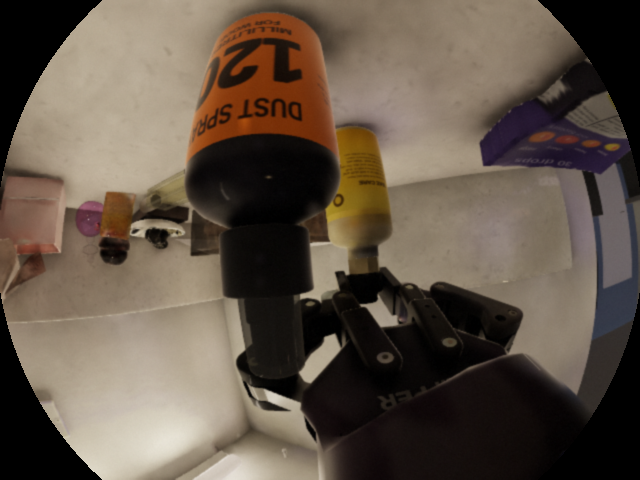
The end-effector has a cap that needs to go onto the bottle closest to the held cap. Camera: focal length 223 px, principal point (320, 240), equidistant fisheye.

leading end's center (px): (362, 273)
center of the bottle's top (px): (364, 272)
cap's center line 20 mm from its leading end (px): (364, 300)
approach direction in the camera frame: [-0.10, -0.99, 0.10]
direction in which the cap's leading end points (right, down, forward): [-0.09, -0.99, 0.11]
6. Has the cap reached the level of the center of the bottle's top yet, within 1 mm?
yes
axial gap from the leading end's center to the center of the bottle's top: 1 mm
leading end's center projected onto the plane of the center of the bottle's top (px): (362, 272)
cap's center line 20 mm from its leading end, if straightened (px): (365, 300)
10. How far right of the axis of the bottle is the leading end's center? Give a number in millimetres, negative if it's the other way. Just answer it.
-2
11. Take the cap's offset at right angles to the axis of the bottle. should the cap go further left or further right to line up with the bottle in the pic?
further right
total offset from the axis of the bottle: 3 mm
